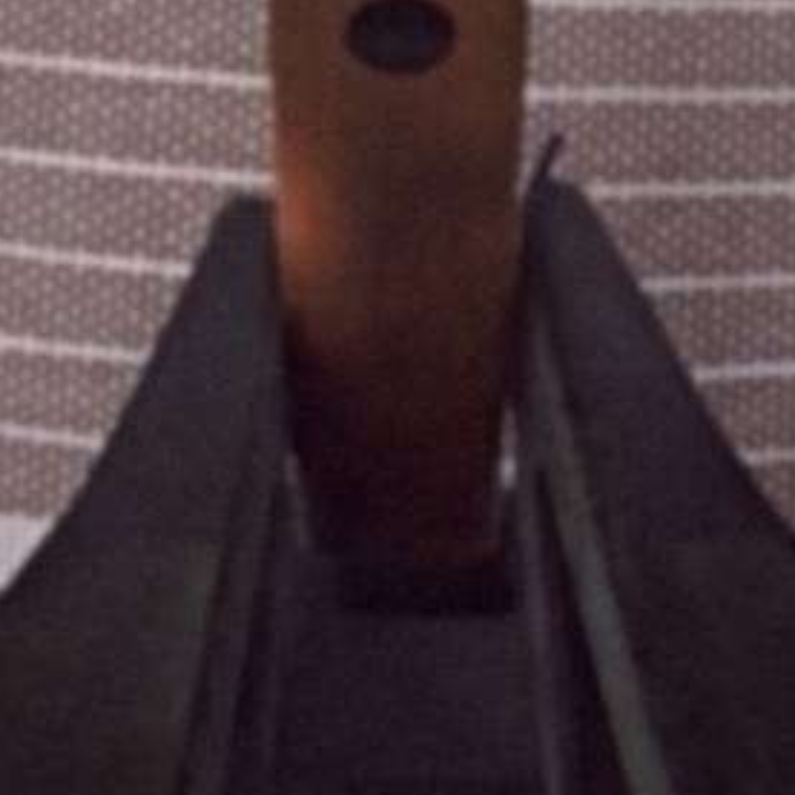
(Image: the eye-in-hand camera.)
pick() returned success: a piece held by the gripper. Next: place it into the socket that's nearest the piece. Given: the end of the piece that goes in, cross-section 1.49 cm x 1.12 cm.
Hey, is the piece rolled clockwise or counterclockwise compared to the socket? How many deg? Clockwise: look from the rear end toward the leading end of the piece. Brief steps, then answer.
Across its leading end, its midline runs from (309,510) to (487,516)
Matched to the socket, that would run from (309,511) to (487,516)
So it's rolled about 0°
Final answer: 0 degrees
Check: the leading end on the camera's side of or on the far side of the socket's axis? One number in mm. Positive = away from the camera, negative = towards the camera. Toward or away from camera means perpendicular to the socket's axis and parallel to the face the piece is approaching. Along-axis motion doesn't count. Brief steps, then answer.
Leading end at (398,515), socket at (423,566)
Gap along the axis ≈ 15.2 mm
Pushed straight in, it lands at (395,624)
Its miss has a component of 59.8 px towards the camera
Scale that way ≈ 8.27 px/mm
Offset = 59.8 / 8.27 = 7.2 mm
Final answer: -7.2
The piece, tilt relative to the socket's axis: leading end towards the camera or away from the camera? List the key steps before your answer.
If it were straight, the piece would be seen about 42° from end-on
It's seen about 29° from end-on
Its rear end leans 42 - 29 = 13° towards the camera, so its leading end points away from the camera
Final answer: away
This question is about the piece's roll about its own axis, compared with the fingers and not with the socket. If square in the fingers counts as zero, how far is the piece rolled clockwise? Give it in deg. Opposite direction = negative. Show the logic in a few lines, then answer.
Across its leading end, its midline runs from (309,510) to (487,516)
Square in the fingers, that would run from (309,513) to (487,514)
So it's rolled about 2° clockwise
Final answer: 2
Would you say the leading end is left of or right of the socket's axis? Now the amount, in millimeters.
2.2 mm left
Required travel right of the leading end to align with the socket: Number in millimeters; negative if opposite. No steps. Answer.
2.2
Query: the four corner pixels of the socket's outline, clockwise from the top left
(334,514), (512,517), (519,618), (327,614)
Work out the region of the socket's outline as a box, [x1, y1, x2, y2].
[327, 514, 519, 618]
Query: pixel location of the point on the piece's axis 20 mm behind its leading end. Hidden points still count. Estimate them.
(401,383)
